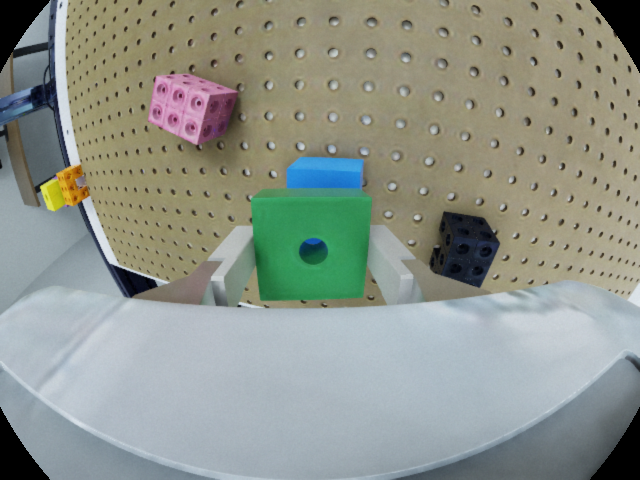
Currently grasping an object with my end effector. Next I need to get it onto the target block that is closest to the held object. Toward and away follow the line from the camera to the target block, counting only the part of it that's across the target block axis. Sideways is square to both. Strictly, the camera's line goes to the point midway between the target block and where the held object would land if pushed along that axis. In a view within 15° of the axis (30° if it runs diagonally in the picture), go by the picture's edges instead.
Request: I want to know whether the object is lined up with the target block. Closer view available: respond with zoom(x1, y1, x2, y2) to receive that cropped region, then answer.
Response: zoom(180, 140, 380, 340)
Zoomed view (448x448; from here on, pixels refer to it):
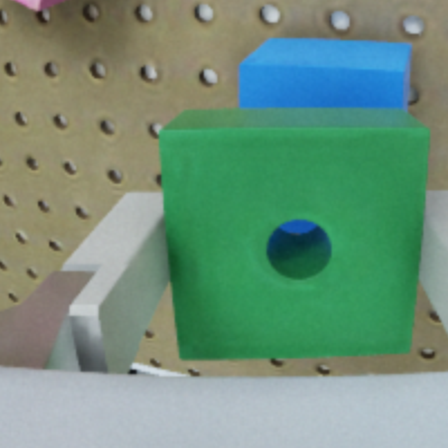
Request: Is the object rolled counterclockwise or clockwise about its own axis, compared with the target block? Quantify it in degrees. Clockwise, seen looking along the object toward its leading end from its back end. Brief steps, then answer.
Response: Across its leading end, its midline runs from (188, 213) to (398, 211)
Matched to the target block, that would run from (188, 212) to (398, 211)
So it's rolled about 0°
Final answer: 0 degrees
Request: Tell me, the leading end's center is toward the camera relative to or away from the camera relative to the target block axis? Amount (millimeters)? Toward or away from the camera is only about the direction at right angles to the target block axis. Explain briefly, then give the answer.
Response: Leading end at (293, 211), target block at (313, 158)
Gap along the axis ≈ 25.5 mm
Pushed straight on, it lands at (313, 170)
Its miss has a component of 11.4 px away from the camera
Scale that way ≈ 2.65 px/mm
Offset = 11.4 / 2.65 = 4.3 mm
Final answer: 4.3 mm away
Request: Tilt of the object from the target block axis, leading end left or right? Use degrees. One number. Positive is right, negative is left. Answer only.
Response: -8
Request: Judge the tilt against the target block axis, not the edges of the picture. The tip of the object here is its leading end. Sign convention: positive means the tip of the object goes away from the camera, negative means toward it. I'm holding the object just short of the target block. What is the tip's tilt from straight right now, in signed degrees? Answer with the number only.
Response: 19
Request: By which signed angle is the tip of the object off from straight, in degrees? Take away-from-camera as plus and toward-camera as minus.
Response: +19°
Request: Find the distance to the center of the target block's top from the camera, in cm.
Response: 18.0 cm
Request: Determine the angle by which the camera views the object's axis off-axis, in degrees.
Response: 19
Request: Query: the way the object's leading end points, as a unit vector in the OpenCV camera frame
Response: [-0.04, -0.34, 0.94]
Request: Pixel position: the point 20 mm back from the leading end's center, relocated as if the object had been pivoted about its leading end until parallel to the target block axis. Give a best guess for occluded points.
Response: (274, 252)
